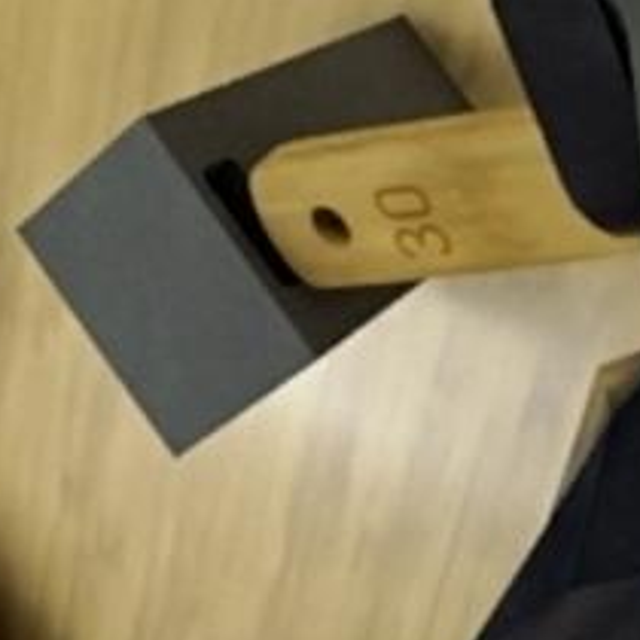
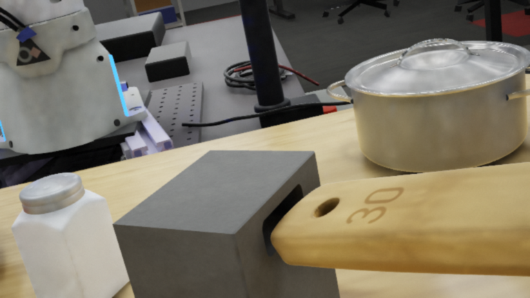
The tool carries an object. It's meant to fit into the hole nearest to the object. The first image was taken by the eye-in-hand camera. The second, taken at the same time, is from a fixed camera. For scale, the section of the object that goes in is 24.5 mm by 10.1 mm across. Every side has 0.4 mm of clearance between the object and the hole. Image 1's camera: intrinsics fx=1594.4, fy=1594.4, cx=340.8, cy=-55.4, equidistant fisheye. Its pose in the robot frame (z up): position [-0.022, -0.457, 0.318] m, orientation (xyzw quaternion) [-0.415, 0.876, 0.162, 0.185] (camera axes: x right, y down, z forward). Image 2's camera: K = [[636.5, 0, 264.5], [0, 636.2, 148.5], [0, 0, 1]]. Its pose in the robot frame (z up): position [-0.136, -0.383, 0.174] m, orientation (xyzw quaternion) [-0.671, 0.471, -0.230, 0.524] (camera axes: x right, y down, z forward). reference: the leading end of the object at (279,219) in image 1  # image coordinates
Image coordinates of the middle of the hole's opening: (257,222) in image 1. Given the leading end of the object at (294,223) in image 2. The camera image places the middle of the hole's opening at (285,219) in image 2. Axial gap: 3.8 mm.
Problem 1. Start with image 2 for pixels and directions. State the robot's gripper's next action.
Tilt the object's back end 3 deg down in the image and 27 deg away from the camera, pivoting on its leading end. Turn it 11 deg clockwise, as seen from its back end. Move the object 1 mm up in the image and 1 mm away from the camera. Then guide it straight in.
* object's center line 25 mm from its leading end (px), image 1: (383,205)
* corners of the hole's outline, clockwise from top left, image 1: (198,170), (231,154), (316,272), (285,292)
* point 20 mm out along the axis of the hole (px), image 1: (336,159)
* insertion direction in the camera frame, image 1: [-0.67, 0.60, 0.44]
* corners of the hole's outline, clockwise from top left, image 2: (300,181), (306,214), (268,260), (260,223)
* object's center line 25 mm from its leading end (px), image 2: (357,223)
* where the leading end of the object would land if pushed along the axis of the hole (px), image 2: (282,222)
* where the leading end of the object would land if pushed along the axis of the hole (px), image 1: (264,230)
